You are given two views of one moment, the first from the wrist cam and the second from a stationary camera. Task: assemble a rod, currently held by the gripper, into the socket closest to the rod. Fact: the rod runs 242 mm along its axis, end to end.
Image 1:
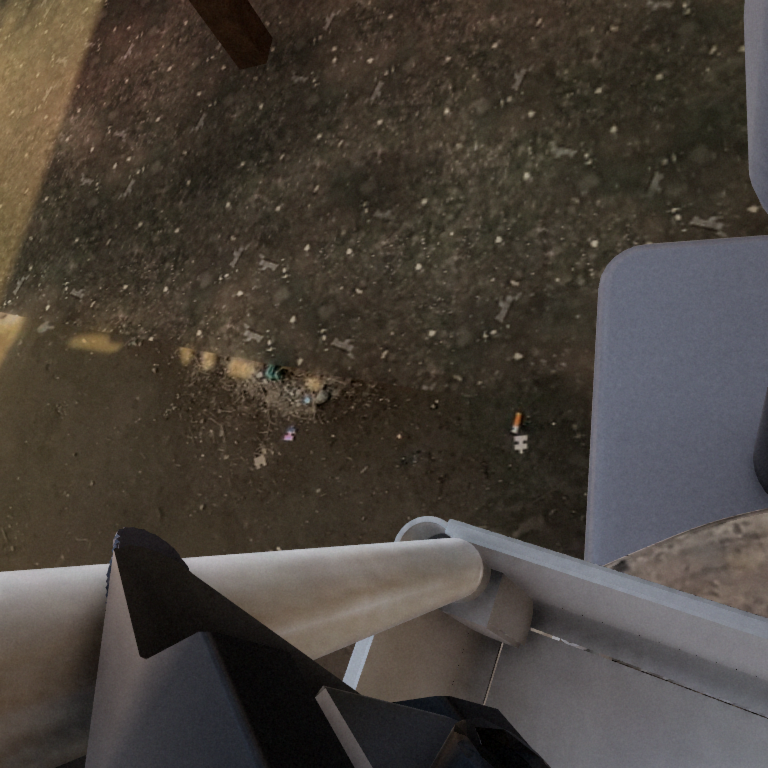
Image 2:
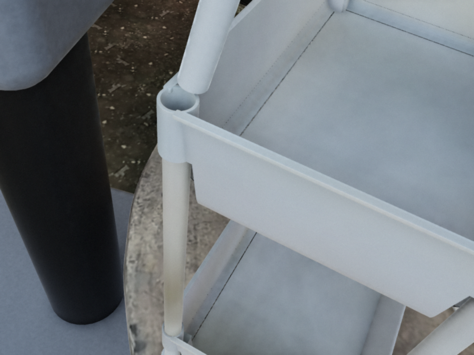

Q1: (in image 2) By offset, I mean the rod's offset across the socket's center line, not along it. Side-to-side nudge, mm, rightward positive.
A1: -6.0 mm
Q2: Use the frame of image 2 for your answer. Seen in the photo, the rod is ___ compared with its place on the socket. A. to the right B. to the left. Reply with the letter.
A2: A
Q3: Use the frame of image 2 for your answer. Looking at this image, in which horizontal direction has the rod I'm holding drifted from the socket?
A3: To the right.
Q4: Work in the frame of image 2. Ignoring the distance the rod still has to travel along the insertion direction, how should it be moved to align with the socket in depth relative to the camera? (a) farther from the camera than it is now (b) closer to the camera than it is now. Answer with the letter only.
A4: b
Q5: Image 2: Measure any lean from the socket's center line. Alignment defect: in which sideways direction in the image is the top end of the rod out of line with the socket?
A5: Right
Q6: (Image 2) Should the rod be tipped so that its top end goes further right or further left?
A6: left
